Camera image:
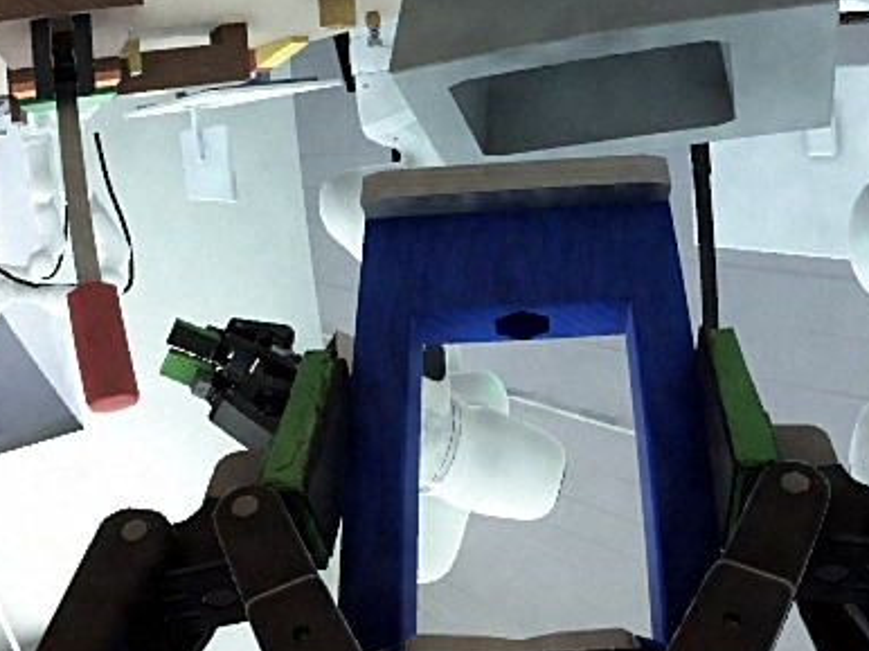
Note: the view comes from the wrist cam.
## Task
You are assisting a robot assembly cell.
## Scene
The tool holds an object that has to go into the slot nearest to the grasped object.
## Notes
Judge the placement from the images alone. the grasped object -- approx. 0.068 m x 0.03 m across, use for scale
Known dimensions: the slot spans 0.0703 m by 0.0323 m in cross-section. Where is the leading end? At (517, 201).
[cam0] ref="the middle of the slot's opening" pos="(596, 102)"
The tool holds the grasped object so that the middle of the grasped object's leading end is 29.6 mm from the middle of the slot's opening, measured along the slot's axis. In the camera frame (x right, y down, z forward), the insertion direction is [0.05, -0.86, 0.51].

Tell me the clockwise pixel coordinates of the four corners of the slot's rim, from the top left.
(445, 83), (729, 37), (736, 123), (485, 158)
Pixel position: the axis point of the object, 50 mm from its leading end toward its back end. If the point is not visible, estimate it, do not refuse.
(525, 402)
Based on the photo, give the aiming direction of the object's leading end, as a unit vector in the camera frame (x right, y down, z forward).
[-0.01, -0.83, 0.56]
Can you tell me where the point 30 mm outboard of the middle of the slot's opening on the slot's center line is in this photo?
(601, 199)
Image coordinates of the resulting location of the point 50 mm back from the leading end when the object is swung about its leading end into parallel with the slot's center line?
(509, 407)
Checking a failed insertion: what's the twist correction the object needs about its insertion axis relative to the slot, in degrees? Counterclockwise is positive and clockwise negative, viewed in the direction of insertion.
12.7°
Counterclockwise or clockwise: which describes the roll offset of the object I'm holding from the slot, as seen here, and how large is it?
Clockwise, 12.7°.
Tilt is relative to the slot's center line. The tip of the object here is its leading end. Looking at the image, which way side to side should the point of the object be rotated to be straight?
Right
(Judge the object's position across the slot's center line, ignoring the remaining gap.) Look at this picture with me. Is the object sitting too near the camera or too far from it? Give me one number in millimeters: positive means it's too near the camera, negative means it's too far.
-1.4 mm
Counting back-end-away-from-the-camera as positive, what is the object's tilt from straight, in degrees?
-3.2 degrees
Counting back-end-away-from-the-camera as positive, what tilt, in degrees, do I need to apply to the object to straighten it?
3.2 degrees
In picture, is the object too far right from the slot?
No
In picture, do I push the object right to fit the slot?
Yes
